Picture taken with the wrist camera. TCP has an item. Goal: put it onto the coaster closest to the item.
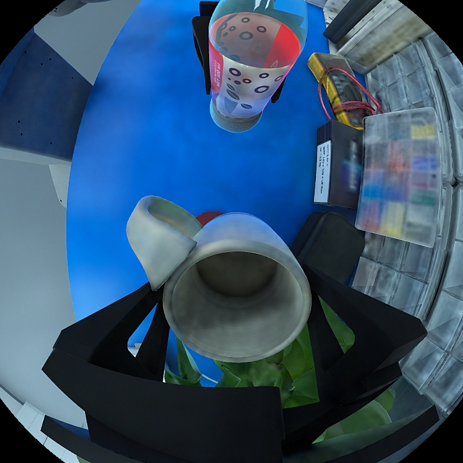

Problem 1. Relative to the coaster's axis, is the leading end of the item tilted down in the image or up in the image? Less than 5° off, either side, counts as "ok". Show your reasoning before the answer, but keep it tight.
Leading end at (236, 254)
50 mm back along its center line: (238, 274)
If it were straight, that would be at (245, 272)
The difference has a component of 1.4 px down in the image
At about 1.3 px/mm, that's 1.4 / 1.3 = 1.1 mm
Its back end leans asin(1.1 / 50) = 1° that way, so its leading end points up in the image
Answer: ok
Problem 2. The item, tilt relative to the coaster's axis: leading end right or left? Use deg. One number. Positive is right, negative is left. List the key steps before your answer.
Leading end at (236, 254)
50 mm back along its center line: (238, 274)
If it were straight, that would be at (245, 272)
The difference has a component of 7.3 px left
At about 1.39 px/mm, that's 7.3 / 1.39 = 5.3 mm
Its back end leans asin(5.3 / 50) = 6° that way, so its leading end points right
Answer: 6
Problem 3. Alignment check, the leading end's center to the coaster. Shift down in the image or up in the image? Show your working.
Leading end at (236, 254), coaster at (213, 239)
Gap along the axis ≈ 121.0 mm
Pushed straight on, it lands at (226, 233)
Its miss has a component of 6.2 px up in the image
Scale that way ≈ 0.63 px/mm
Offset = 6.2 / 0.63 = 9.8 mm
Answer: Down
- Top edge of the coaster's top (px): (212, 210)
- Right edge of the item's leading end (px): (277, 253)
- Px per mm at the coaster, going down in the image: 0.6
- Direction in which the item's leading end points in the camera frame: [0.00, -0.18, 0.98]
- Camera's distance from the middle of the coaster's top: 30.6 cm
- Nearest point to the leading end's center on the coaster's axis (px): (214, 264)
